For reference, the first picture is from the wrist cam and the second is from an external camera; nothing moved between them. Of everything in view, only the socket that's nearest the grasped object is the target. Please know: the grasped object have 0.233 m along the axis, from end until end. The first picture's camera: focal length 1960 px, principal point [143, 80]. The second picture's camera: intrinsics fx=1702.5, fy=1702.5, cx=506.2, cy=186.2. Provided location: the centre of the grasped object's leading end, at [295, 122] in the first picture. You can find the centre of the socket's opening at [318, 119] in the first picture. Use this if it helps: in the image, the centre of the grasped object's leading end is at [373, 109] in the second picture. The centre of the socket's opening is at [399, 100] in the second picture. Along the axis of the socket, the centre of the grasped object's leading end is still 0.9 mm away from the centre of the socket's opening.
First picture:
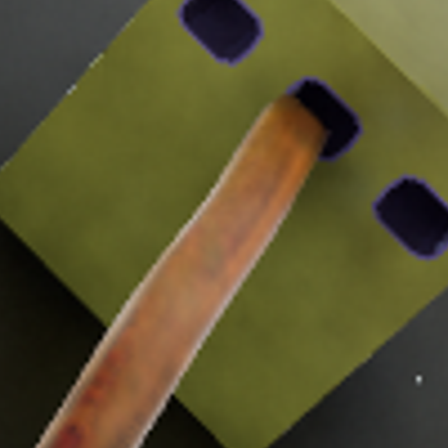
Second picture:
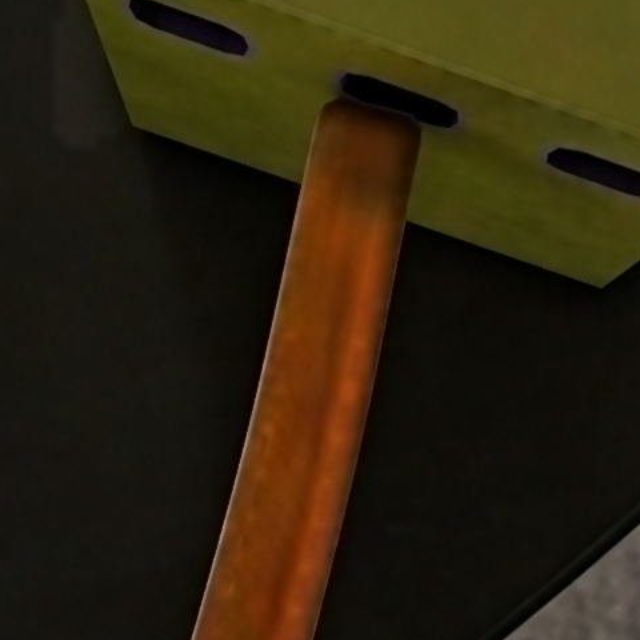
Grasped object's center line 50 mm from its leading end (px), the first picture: [191, 283]
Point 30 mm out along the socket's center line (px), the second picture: [284, 425]
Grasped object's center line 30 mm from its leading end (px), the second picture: [297, 439]
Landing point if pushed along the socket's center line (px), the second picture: [376, 100]
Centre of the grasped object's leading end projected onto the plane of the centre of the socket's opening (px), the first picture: [298, 120]
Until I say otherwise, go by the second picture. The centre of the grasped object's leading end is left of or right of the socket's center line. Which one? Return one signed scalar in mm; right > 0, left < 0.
-1.9
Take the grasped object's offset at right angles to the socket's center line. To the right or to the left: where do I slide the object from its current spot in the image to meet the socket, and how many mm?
To the right, 1.9 mm
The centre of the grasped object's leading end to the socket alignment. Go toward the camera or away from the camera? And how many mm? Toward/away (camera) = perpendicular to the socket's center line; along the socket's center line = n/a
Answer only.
Toward, 2.5 mm
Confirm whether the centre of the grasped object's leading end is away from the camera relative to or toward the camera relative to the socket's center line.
Away
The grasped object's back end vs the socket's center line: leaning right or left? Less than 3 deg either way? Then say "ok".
Right
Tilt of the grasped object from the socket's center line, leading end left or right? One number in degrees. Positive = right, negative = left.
-6
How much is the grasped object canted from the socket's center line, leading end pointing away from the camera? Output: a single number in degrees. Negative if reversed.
3
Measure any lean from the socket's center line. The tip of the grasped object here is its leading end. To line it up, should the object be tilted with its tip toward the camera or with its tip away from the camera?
Tilt it 3° with its tip toward the camera.
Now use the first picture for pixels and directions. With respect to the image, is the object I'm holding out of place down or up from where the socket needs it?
down
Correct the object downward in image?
No
